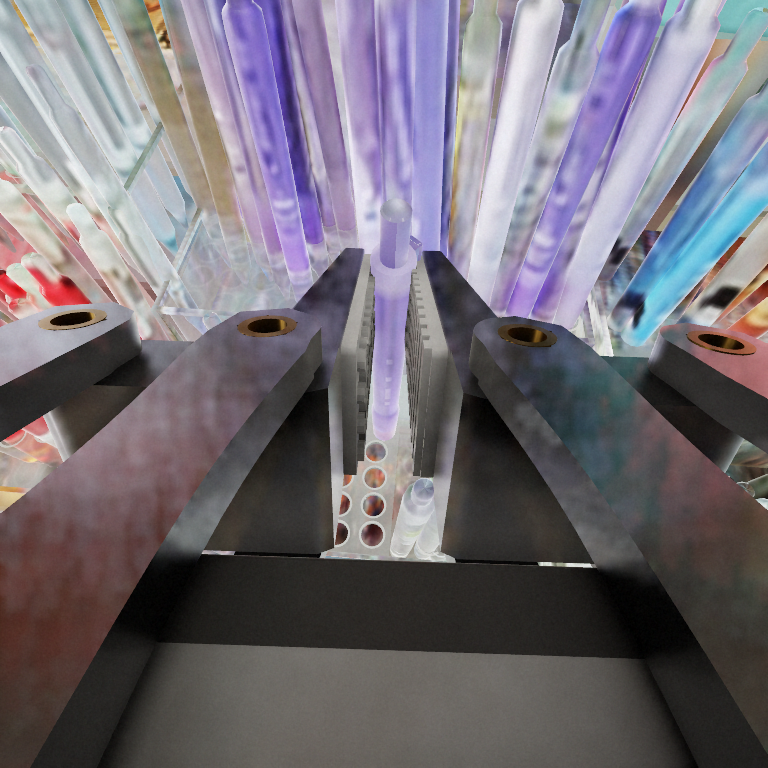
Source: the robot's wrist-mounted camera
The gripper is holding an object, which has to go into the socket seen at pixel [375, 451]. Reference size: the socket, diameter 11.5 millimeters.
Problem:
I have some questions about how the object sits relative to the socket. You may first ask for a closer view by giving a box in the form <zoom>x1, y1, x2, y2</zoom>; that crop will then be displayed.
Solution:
<zoom>340, 380, 440, 480</zoom>
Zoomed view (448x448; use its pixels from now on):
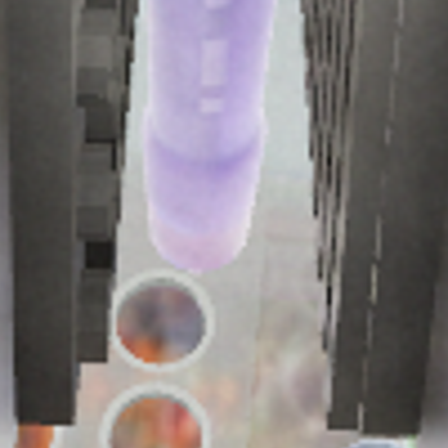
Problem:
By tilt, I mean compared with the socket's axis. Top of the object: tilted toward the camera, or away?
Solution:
Toward
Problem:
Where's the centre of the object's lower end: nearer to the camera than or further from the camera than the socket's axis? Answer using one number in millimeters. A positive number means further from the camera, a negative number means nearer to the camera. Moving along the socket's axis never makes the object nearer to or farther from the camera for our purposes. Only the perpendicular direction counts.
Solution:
-4.8
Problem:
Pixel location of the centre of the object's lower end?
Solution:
[196, 268]
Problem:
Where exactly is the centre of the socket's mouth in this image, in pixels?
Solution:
[160, 320]
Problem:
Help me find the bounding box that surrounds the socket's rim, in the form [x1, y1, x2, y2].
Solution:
[115, 277, 206, 364]
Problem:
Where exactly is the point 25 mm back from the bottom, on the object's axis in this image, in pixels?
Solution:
[200, 195]
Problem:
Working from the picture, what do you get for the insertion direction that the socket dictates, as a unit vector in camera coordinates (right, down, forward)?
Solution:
[-0.01, 0.48, 0.88]
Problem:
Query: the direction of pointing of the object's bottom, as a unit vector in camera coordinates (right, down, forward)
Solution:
[-0.02, 0.41, 0.91]
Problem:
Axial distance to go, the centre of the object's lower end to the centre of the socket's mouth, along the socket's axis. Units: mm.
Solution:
30.9 mm
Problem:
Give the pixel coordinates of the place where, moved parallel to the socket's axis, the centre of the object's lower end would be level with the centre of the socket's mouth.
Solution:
[193, 357]
